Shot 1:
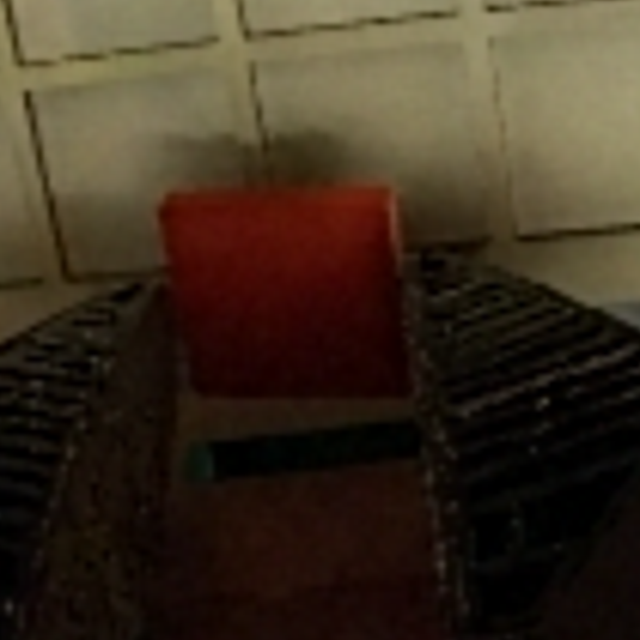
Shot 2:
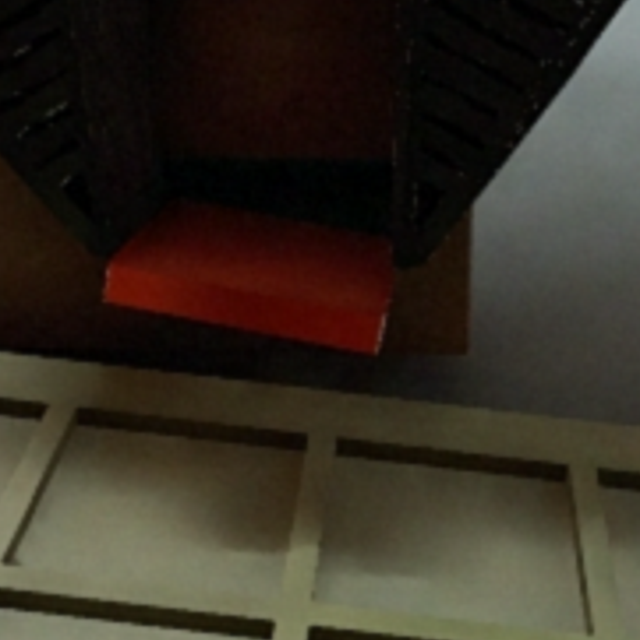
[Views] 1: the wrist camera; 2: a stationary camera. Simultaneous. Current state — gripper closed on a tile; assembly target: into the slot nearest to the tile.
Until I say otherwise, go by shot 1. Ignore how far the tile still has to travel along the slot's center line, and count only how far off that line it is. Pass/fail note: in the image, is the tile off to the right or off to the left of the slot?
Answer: Off to the left
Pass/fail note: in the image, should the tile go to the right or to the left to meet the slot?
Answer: To the right
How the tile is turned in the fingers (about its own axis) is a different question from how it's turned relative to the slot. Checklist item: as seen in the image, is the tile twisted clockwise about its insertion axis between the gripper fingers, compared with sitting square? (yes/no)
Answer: Yes
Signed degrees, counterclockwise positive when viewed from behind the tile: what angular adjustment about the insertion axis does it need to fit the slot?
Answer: +10
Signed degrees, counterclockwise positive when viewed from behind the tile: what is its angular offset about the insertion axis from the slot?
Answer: -10
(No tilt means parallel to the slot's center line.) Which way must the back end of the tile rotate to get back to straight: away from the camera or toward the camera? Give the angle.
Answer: Away from the camera, 10°
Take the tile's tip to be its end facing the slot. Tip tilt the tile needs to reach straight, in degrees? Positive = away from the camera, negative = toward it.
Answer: -10°
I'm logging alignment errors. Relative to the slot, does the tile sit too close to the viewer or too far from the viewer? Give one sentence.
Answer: It sits too far from the viewer.
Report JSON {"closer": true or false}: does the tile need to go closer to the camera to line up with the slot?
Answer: {"closer": true}
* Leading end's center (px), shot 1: (305, 387)
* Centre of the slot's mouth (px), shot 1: (337, 446)
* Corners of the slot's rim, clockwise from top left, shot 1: (210, 443), (468, 413), (472, 449), (202, 480)
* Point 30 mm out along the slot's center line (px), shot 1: (298, 205)
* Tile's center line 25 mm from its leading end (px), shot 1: (273, 198)
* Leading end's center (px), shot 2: (285, 233)
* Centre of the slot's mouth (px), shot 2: (271, 199)
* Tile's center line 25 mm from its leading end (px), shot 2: (242, 308)
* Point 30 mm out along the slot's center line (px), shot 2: (226, 331)
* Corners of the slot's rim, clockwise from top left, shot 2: (134, 162), (405, 163), (406, 236), (142, 234)
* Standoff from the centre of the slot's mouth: 7.8 mm
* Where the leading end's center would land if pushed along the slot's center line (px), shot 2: (293, 204)
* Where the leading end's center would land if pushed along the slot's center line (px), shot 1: (315, 446)
